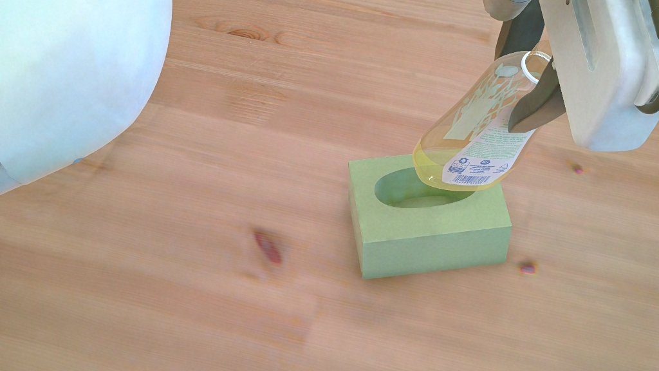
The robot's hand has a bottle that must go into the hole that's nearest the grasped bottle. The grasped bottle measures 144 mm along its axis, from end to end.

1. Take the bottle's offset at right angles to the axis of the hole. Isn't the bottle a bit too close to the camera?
Yes
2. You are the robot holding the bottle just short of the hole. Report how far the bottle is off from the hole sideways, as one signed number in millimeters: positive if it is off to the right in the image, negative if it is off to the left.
+19.1 mm
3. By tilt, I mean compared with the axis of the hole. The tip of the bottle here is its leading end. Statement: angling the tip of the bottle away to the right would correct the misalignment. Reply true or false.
true
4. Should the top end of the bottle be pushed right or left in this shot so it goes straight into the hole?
Left.
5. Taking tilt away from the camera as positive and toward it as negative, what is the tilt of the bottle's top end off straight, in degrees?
-4°
